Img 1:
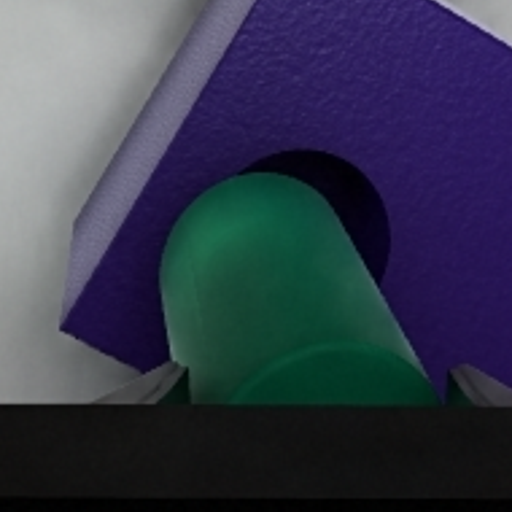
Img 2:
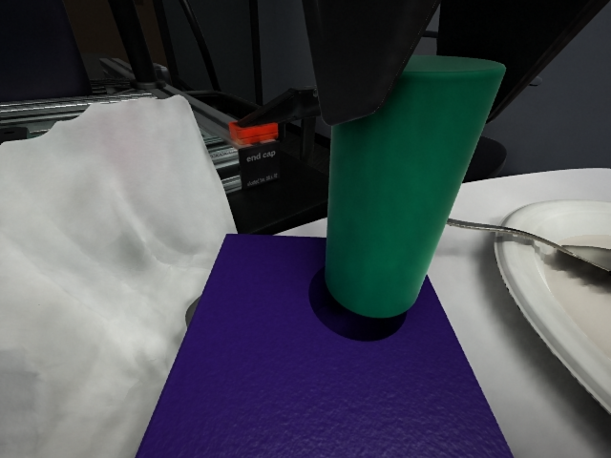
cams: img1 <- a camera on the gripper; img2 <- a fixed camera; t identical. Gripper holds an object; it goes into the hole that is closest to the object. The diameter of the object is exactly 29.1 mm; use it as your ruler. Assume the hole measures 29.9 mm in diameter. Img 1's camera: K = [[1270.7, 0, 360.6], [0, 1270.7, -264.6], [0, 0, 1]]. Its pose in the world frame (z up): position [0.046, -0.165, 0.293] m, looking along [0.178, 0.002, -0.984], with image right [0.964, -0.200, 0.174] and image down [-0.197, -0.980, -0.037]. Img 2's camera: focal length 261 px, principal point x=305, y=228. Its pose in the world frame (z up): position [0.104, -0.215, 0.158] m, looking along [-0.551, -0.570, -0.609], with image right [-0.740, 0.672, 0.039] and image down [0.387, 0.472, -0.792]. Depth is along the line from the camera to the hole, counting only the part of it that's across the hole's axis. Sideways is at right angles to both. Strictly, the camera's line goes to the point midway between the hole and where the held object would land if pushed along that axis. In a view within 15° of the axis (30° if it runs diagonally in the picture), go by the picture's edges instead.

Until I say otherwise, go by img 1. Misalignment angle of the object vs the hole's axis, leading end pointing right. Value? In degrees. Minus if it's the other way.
-2
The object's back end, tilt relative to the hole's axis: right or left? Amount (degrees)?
2° right
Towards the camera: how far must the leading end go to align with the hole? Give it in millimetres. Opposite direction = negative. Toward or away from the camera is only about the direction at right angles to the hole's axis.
0
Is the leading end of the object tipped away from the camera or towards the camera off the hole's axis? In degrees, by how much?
2° towards
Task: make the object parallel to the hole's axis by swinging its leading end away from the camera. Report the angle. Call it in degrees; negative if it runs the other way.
2
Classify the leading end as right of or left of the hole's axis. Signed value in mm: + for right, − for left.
-7
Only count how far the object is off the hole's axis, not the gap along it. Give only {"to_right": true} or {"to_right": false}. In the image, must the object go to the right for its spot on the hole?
{"to_right": true}
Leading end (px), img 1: x=254, y=266
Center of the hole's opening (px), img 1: x=296, y=246
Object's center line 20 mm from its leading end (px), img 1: x=274, y=323
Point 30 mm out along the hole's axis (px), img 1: x=325, y=327
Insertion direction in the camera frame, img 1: [-0.17, 0.04, 0.98]
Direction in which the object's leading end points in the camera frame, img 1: [-0.22, 0.01, 0.98]
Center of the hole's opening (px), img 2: x=357, y=294
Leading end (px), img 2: x=370, y=278
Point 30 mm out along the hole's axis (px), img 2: x=377, y=213
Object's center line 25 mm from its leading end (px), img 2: x=383, y=213
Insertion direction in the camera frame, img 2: [-0.04, 0.79, 0.61]
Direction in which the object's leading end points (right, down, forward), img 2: [0.01, 0.79, 0.61]
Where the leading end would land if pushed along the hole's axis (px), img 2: x=369, y=282
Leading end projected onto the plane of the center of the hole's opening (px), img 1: x=253, y=262
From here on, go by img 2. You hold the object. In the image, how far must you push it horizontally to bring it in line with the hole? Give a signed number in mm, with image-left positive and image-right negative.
+3 mm
